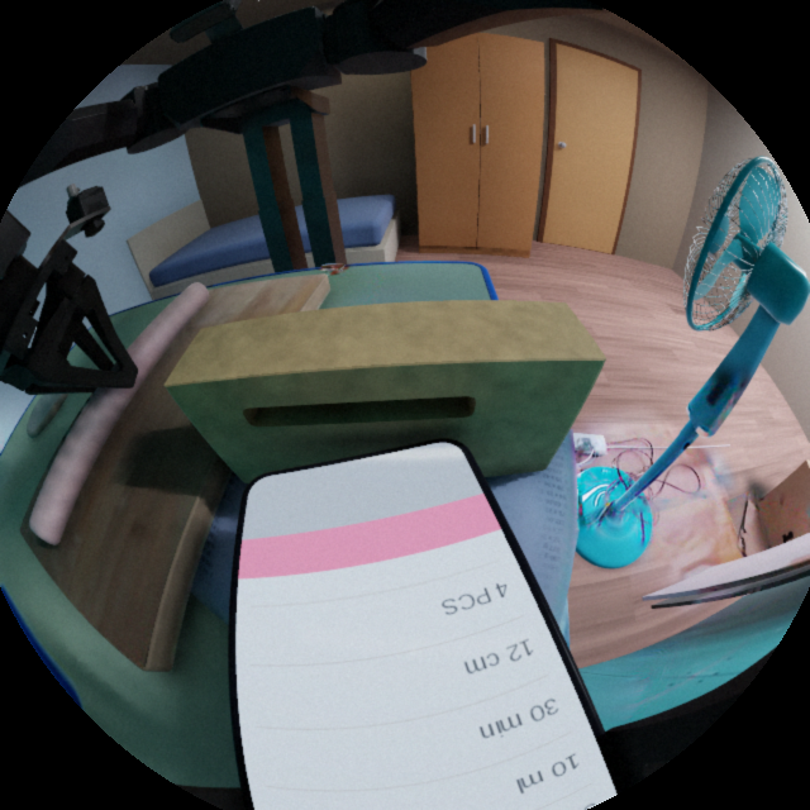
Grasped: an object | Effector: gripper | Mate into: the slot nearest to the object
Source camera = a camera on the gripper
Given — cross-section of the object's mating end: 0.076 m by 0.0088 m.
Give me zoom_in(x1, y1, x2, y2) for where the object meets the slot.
zoom_in(160, 330, 610, 780)
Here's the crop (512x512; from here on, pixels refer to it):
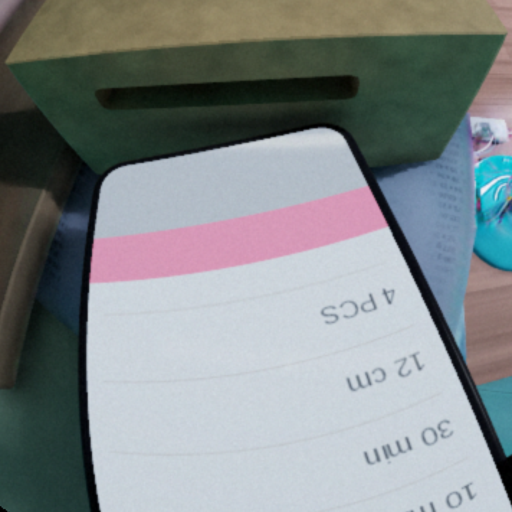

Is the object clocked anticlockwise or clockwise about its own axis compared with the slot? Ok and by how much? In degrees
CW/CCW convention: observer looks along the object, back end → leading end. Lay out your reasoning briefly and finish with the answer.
Across its leading end, its midline runs from [116, 169] to [328, 127]
Matched to the slot, that would run from [116, 168] to [328, 127]
So it's rolled about 0°
=> 0 degrees

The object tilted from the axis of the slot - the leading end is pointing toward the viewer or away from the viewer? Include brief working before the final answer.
If it were straight, the object would be seen about 60° from end-on
It's seen about 46° from end-on
Its back end leans 60 - 46 = 14° toward the viewer, so its leading end points away from the viewer
=> Away

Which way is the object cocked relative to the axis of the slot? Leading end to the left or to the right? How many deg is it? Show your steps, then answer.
Leading end at [220, 150]
50 mm back along its center line: [247, 318]
If it were straight, that would be at [211, 327]
The difference has a component of 32.9 px to the right
At about 4.54 px/mm, that's 32.9 / 4.54 = 7.2 mm
Its back end leans asin(7.2 / 50) = 8° that way, so its leading end points to the left
=> Left, 8 degrees

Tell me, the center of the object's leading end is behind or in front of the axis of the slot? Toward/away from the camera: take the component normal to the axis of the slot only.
Behind
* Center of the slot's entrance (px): [219, 94]
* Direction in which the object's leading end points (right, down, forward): [-0.21, -0.58, 0.79]
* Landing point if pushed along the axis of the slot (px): [222, 123]
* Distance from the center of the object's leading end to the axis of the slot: 14.2 mm
